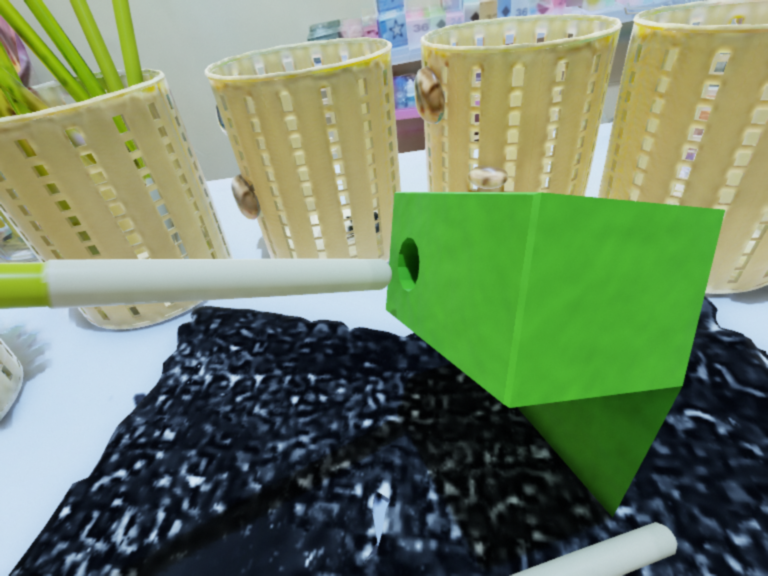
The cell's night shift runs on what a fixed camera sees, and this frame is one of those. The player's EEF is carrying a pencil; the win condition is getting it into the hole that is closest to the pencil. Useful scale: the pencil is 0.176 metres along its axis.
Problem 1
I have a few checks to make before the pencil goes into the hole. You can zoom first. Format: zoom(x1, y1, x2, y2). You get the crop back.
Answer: zoom(260, 200, 450, 390)
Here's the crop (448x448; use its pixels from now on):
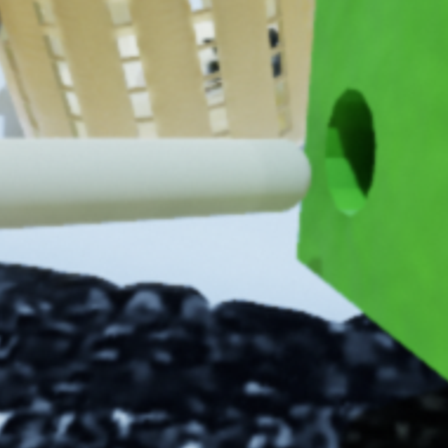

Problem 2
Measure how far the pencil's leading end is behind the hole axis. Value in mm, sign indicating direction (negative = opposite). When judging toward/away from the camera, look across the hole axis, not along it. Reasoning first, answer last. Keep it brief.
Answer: Leading end at (297, 174), hole at (349, 152)
Gap along the axis ≈ 4.4 mm
Pushed straight in, it lands at (337, 175)
Its miss has a component of 11.1 px away from the viewer
Scale that way ≈ 3.81 px/mm
Offset = 11.1 / 3.81 = 2.9 mm
Answer: 2.9

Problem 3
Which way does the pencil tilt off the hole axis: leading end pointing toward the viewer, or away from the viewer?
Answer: away

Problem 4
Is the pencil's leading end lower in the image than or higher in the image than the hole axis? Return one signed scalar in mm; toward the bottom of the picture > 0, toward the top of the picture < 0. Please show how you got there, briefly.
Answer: Leading end at (297, 174), hole at (349, 152)
Gap along the axis ≈ 4.4 mm
Pushed straight in, it lands at (337, 175)
Its miss has a component of 23.3 px toward the bottom of the picture
Scale that way ≈ 9.77 px/mm
Offset = 23.3 / 9.77 = 2.4 mm
Answer: 2.4
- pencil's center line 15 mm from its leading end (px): (163, 178)
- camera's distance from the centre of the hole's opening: 9.6 cm
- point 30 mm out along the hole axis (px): (43, 146)
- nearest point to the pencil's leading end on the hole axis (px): (307, 151)
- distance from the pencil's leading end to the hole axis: 3.8 mm
